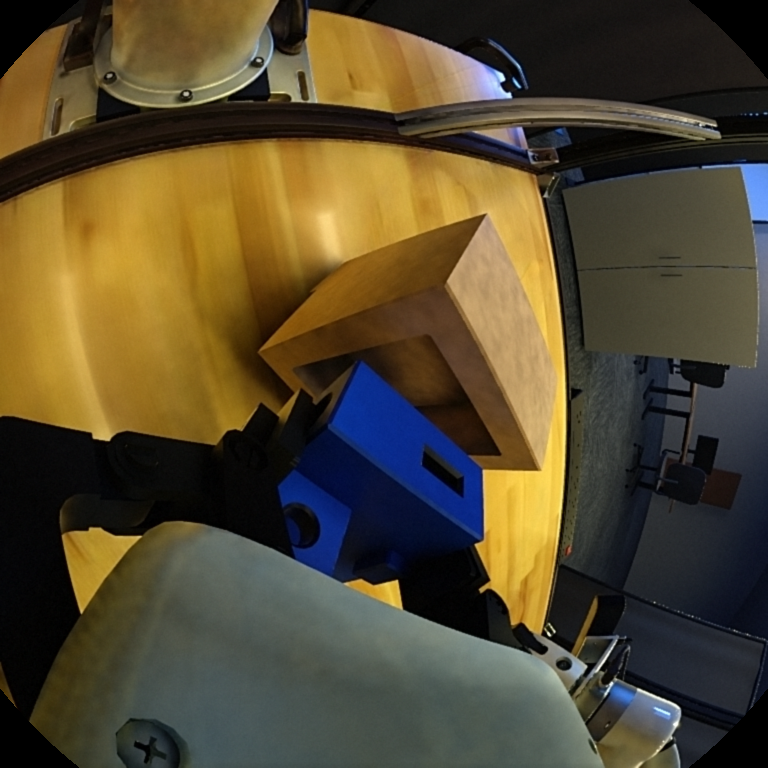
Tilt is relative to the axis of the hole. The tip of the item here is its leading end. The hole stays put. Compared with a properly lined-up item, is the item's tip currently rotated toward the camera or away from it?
The tip is rotated 22° away from the camera.
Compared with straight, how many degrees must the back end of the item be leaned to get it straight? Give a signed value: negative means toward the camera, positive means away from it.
+22°
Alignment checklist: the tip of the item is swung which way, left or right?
left
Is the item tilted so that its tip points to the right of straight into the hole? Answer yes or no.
no
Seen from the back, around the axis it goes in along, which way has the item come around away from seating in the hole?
Counterclockwise
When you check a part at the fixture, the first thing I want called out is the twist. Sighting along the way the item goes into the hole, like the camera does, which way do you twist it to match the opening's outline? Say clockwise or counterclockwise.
clockwise
